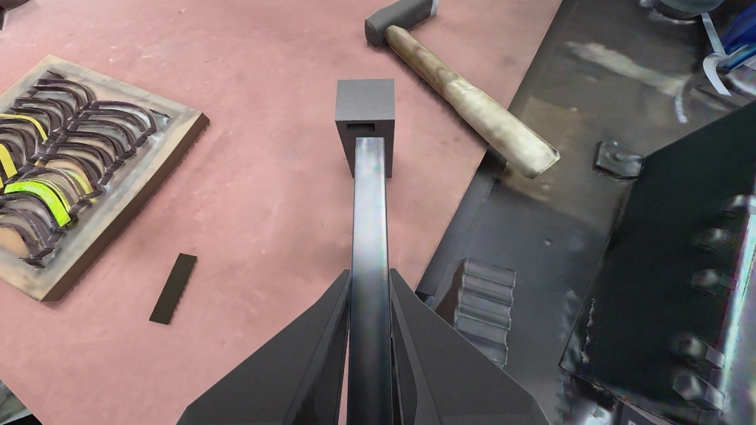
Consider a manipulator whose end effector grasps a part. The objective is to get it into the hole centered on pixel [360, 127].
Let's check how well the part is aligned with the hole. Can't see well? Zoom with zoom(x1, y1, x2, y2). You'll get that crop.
zoom(290, 110, 430, 250)
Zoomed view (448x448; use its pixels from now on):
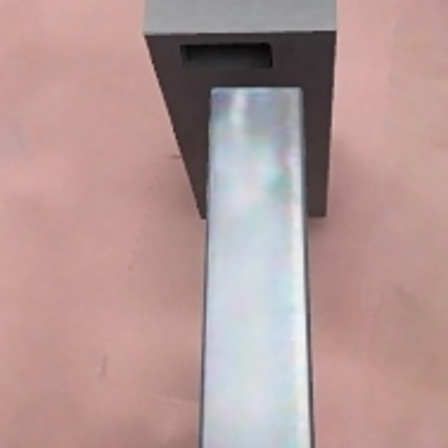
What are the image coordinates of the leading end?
x=257, y=97
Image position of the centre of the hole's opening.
x=226, y=56
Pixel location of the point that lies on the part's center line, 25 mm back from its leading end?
x=257, y=193
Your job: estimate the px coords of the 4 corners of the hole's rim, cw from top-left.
x=178, y=44, x=271, y=42, x=272, y=68, x=184, y=70
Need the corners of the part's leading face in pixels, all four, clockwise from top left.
x=210, y=84, x=303, y=84, x=302, y=110, x=213, y=110
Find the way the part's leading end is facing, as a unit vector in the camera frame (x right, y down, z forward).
[-0.01, -0.91, 0.41]
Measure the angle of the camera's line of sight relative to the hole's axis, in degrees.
51°
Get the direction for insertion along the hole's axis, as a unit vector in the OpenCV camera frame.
[0.00, -0.95, 0.31]
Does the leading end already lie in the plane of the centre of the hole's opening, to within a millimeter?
No
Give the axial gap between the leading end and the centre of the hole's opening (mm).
13.8 mm
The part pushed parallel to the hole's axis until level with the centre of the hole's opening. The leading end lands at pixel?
x=258, y=45
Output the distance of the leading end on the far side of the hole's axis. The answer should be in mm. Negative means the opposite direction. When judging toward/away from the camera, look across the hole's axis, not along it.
-4.5
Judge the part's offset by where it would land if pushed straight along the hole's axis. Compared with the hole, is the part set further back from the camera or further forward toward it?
Further forward
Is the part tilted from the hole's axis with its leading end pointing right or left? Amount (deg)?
Left, 1°
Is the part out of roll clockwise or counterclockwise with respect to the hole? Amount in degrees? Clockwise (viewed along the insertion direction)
Clockwise, 2°
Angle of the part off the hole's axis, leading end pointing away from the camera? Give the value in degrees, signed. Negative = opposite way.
6
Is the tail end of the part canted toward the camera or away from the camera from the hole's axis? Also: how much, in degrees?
Toward, 6°
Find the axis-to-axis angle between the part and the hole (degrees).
6°
